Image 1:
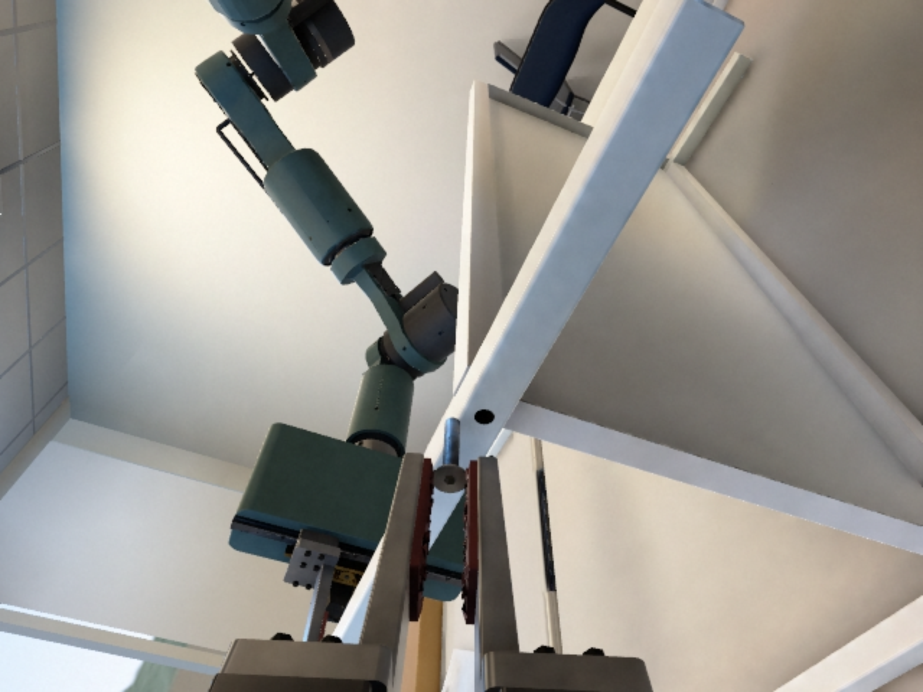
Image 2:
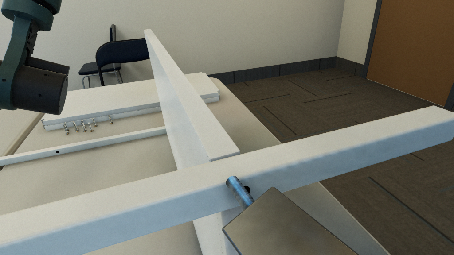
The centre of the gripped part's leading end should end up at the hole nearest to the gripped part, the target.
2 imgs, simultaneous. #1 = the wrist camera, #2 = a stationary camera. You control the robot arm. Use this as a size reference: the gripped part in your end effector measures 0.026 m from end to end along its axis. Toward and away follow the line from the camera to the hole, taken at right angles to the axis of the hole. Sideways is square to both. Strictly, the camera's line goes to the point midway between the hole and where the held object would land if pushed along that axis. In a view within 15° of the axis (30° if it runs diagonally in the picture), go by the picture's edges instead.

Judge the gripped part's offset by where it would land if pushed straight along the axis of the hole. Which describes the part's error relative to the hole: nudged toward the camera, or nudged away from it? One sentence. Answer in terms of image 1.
It's nudged away from the camera.
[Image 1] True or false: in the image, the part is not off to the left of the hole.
False
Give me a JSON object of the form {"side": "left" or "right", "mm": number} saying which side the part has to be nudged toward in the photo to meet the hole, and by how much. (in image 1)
{"side": "right", "mm": 10.0}
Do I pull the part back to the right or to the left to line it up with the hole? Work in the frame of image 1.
right
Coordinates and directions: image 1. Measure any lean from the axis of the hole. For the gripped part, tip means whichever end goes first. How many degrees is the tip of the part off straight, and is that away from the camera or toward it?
4°, away from the camera
